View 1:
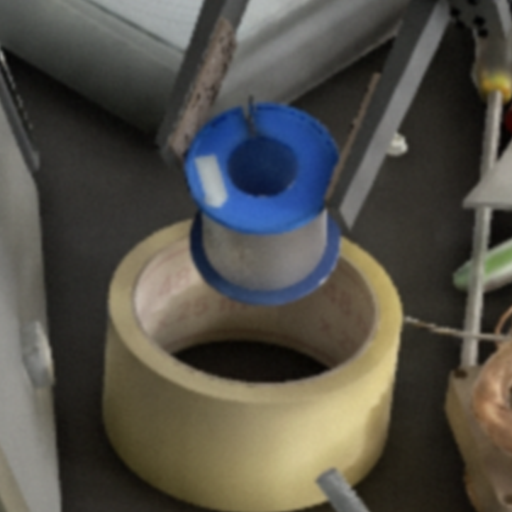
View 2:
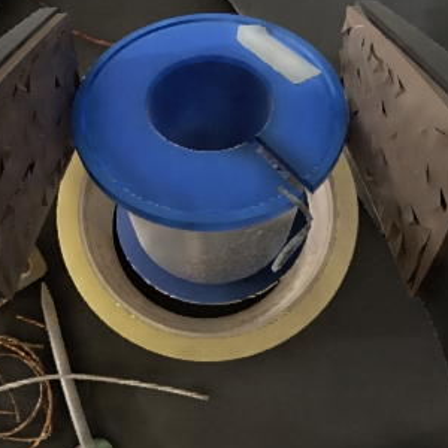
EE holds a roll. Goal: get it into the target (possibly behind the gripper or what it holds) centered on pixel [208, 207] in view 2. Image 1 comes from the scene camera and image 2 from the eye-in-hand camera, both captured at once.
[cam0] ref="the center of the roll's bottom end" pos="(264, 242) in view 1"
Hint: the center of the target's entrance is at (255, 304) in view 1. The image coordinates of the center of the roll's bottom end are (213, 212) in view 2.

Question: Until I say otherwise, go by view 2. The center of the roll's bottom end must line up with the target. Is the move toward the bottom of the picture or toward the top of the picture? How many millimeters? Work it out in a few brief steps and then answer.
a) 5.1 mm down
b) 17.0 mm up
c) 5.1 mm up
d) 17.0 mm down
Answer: Bottom at (213, 212), target at (208, 207)
Gap along the axis ≈ 22.6 mm
Pushed straight in, it lands at (211, 223)
Its miss has a component of 16.1 px toward the bottom of the picture
Scale that way ≈ 3.15 px/mm
Offset = 16.1 / 3.15 = 5.1 mm
=> c

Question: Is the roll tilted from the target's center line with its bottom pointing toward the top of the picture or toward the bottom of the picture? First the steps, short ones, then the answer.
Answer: Bottom at (213, 212)
30 mm back along its center line: (210, 144)
If it were straight, that would be at (217, 190)
The difference has a component of 47.9 px toward the top of the picture
At about 4.92 px/mm, that's 47.9 / 4.92 = 9.7 mm
Its top leans asin(9.7 / 30) = 19° that way, so its bottom points toward the bottom of the picture
=> down
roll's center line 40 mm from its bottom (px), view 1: (263, 173)
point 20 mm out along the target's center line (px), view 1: (260, 257)
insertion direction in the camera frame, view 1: [-0.09, 0.75, 0.66]
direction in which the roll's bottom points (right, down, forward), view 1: [0.00, 0.50, 0.86]
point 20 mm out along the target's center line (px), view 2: (209, 195)
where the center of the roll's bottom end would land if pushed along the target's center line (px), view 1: (259, 295)
